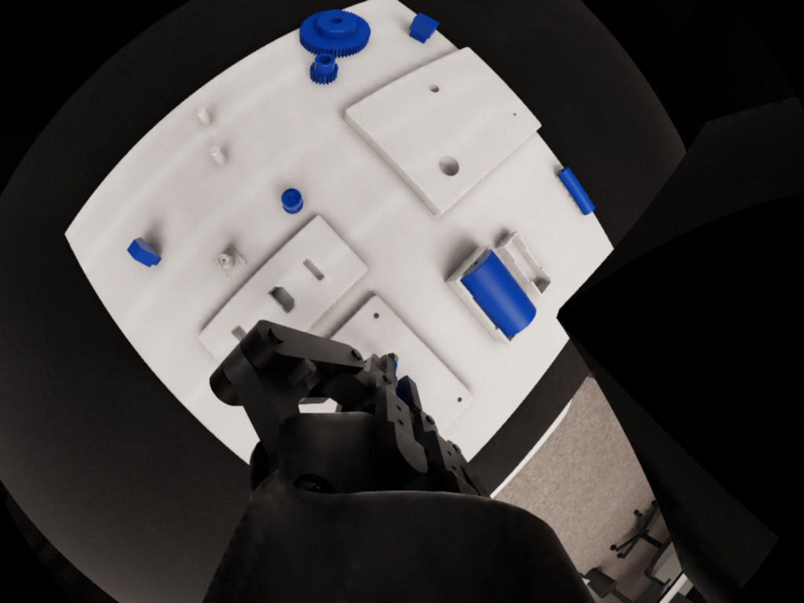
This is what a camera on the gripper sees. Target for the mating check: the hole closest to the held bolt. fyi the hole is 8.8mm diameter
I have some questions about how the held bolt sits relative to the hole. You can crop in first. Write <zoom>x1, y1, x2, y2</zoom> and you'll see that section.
<zoom>350, 330, 450, 430</zoom>
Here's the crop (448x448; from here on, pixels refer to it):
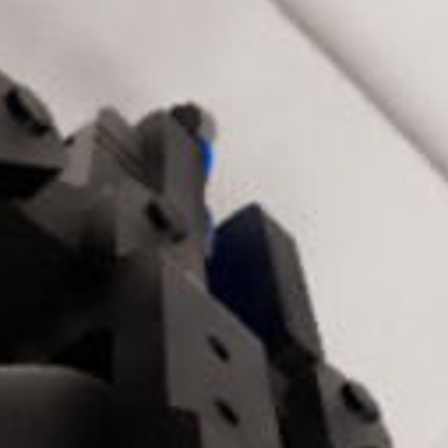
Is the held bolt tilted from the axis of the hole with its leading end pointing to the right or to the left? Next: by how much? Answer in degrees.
Hard to tell from this view: probably between 8.0° left and 43.0° right. I'd look again from closer, or from another side.
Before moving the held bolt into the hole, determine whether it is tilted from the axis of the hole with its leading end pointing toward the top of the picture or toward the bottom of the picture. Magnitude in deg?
Can't tell exactly from this view: somewhere between 34.0° up and 17.0° down. A closer look or another angle would help.
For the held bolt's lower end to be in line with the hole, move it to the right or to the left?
Right
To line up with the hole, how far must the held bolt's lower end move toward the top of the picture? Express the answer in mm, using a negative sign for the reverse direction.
0.3
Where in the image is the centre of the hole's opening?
[188, 131]
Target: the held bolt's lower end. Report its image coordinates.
[183, 154]
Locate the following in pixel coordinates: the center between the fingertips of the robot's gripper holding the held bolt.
[167, 241]
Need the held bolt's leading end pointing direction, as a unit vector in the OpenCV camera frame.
[0.08, -0.26, 0.96]
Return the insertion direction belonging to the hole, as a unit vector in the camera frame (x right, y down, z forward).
[-0.27, -0.02, 0.96]
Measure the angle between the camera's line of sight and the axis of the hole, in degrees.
17.8
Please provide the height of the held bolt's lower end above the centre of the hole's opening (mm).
14.4
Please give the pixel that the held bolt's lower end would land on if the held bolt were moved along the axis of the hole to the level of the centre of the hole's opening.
[161, 134]
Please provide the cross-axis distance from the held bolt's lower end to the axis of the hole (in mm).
4.1
